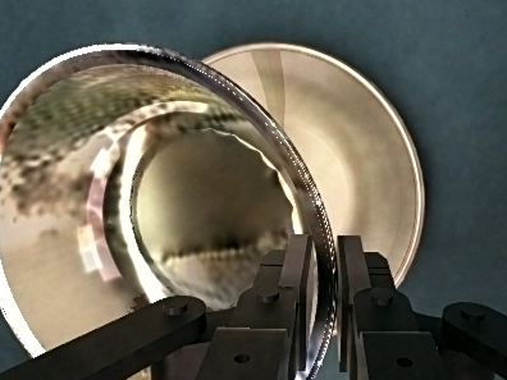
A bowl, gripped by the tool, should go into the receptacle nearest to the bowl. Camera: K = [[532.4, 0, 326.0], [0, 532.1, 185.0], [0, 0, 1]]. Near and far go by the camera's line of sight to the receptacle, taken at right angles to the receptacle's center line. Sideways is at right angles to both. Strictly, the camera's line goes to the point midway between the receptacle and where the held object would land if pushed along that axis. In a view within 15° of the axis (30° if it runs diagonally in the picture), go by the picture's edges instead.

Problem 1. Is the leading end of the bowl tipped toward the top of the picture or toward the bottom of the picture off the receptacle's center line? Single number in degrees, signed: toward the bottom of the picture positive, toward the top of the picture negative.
-1
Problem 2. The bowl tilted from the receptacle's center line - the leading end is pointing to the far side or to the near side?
Near side
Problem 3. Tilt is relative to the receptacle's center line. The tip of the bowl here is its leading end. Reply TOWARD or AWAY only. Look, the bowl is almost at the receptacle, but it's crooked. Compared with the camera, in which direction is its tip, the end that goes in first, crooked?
TOWARD
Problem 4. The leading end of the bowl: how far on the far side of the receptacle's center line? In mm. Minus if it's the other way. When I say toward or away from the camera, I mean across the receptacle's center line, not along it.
9.1
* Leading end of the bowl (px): (210, 221)
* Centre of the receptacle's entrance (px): (268, 199)
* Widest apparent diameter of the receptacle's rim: 292 px
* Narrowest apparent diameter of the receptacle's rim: 269 px
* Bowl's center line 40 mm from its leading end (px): (143, 256)
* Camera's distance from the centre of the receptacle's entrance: 23.6 cm
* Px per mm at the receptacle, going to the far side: 2.1
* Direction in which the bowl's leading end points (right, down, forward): [0.32, -0.21, 0.92]
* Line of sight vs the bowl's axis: 35 degrees
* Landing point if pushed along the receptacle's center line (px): (248, 202)
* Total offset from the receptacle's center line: 9.6 mm
